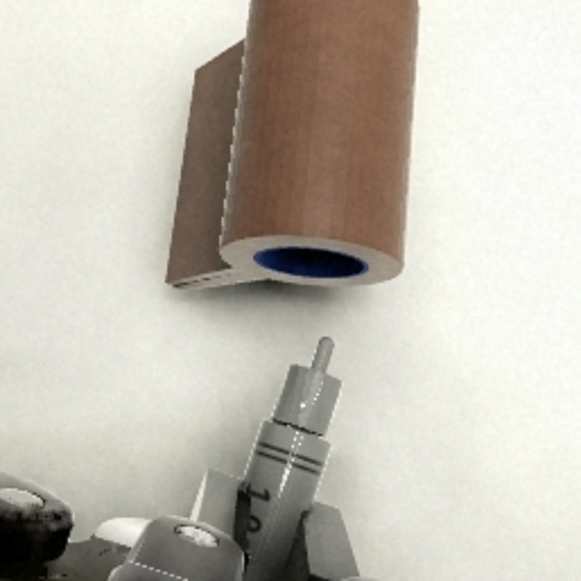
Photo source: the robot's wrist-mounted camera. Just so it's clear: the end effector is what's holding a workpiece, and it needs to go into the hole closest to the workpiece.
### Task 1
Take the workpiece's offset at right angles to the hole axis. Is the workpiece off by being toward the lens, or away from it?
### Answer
Away from the lens, 2.9 mm.

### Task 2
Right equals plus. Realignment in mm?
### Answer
-4.1 mm

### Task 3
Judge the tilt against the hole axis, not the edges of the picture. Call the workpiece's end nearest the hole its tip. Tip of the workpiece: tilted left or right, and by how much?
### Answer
Right by 13°

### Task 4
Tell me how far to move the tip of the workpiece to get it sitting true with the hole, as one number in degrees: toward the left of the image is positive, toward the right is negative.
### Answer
13°

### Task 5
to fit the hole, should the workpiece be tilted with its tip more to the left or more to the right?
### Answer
left
